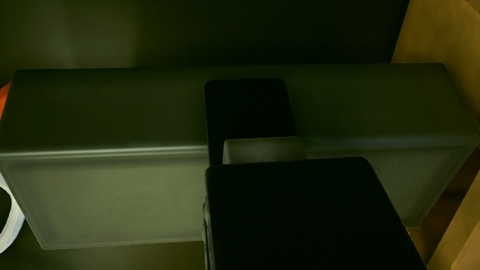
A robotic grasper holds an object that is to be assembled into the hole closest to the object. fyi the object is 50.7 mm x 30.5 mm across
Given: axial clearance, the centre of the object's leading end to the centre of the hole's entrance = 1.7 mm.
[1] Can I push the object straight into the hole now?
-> No. Roll the object 9.2° counterclockwise, as seen from its tail end. Shift the object 10 mm down in the image and 5 mm away from the camera. Then guide it straight in.
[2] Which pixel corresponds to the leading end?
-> (431, 149)
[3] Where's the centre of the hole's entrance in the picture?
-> (430, 181)
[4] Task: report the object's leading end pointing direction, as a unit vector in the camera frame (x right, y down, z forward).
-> [0.99, -0.03, 0.12]
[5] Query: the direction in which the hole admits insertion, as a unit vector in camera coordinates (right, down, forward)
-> [0.99, -0.03, 0.12]
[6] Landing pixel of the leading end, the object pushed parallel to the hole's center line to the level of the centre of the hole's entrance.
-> (436, 149)
